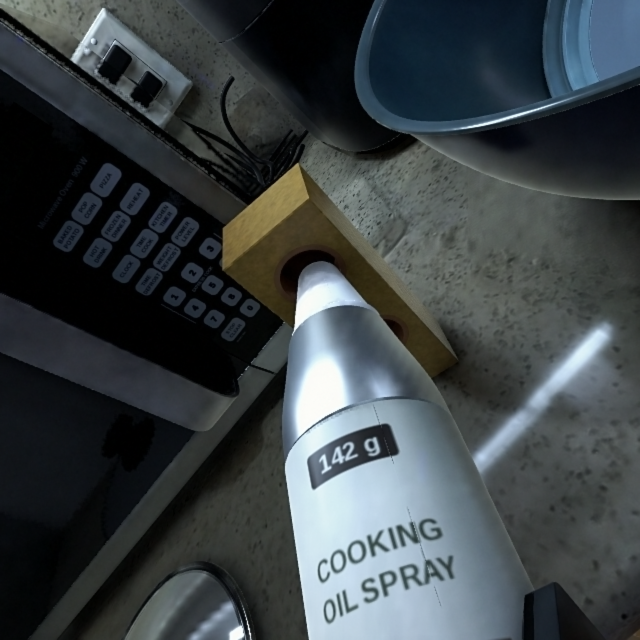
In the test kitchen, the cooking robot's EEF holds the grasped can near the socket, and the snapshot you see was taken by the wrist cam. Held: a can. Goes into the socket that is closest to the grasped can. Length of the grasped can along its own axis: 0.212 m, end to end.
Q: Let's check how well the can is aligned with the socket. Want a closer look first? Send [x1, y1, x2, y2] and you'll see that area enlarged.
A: [170, 140, 420, 390]
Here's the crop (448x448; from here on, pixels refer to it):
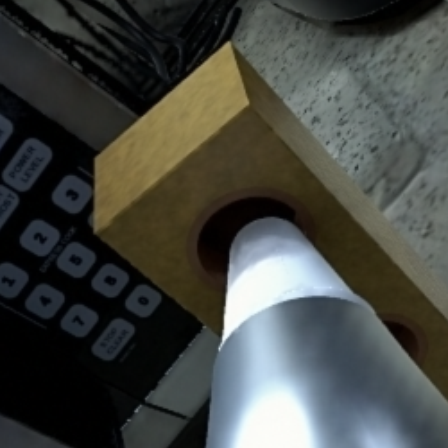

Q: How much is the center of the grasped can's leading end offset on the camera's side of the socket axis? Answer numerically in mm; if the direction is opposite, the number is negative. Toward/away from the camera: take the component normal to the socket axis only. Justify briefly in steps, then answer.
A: Leading end at (265, 241), socket at (251, 243)
Gap along the axis ≈ 3.6 mm
Pushed straight in, it lands at (263, 233)
Its miss has a component of 6.8 px closer to the camera
Scale that way ≈ 3.32 px/mm
Offset = 6.8 / 3.32 = 2.0 mm
So: 2.0

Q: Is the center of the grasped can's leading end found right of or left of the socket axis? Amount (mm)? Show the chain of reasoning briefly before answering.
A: Leading end at (265, 241), socket at (251, 243)
Gap along the axis ≈ 3.6 mm
Pushed straight in, it lands at (263, 233)
Its miss has a component of 13.8 px right
Scale that way ≈ 4.0 px/mm
Offset = 13.8 / 4.0 = 3.4 mm
So: Right, 3.4 mm

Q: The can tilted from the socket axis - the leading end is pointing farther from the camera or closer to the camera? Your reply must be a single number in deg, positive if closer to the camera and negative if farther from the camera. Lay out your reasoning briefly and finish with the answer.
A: Leading end at (265, 241)
50 mm back along its center line: (309, 387)
If it were straight, that would be at (302, 378)
The difference has a component of 10.9 px farther from the camera
At about 3.55 px/mm, that's 10.9 / 3.55 = 3.1 mm
Its rear end leans asin(3.1 / 50) = 4° that way, so its leading end points closer to the camera
So: 4

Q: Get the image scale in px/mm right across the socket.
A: 4.0

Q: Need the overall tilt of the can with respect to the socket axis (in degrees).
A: 4 degrees
